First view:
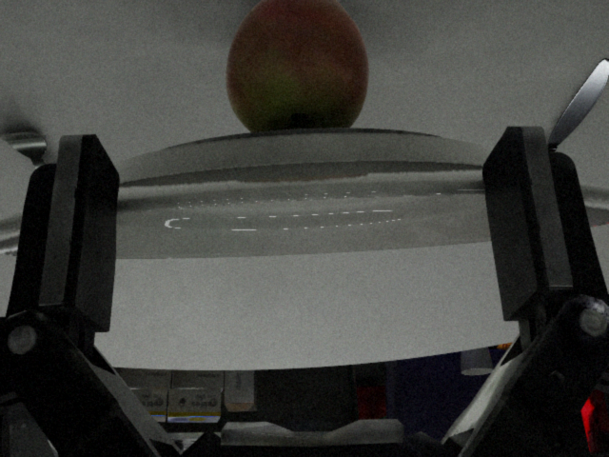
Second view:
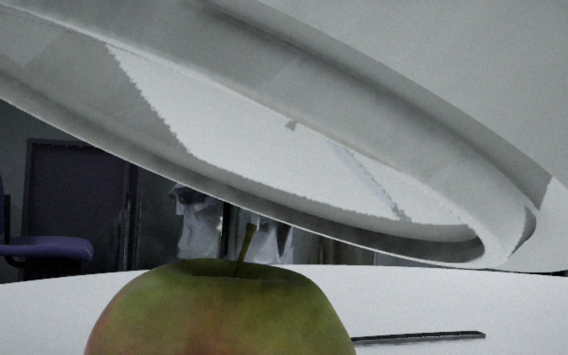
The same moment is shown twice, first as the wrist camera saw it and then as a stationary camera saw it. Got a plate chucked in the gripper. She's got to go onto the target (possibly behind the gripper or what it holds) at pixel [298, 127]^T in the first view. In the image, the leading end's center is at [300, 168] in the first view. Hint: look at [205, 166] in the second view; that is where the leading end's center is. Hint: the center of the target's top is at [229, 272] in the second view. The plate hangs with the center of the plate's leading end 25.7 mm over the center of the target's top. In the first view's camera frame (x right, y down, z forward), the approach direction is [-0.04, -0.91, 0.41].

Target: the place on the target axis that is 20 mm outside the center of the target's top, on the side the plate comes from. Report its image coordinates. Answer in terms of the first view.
[300, 165]
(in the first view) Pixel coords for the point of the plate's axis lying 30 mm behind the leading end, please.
[303, 238]
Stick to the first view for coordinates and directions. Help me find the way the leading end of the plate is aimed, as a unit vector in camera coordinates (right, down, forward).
[-0.05, -1.00, 0.09]
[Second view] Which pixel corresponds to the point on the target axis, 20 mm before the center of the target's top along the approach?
[233, 191]
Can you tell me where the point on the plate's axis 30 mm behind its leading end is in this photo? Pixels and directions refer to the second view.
[251, 57]
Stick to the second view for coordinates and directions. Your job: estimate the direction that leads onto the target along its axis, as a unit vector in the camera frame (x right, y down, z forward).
[-0.05, 1.00, -0.04]
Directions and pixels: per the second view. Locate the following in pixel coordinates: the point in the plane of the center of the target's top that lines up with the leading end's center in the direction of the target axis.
[199, 272]
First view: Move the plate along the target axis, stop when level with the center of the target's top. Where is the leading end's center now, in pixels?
[297, 118]
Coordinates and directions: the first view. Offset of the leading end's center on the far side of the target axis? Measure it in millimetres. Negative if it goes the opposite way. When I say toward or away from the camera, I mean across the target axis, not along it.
-7.4
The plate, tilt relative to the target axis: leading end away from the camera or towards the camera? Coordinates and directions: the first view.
towards
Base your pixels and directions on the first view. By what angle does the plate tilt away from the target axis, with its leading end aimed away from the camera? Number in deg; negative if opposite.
-19.6
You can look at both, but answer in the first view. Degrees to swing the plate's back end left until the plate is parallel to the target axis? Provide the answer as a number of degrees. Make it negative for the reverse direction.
0.1
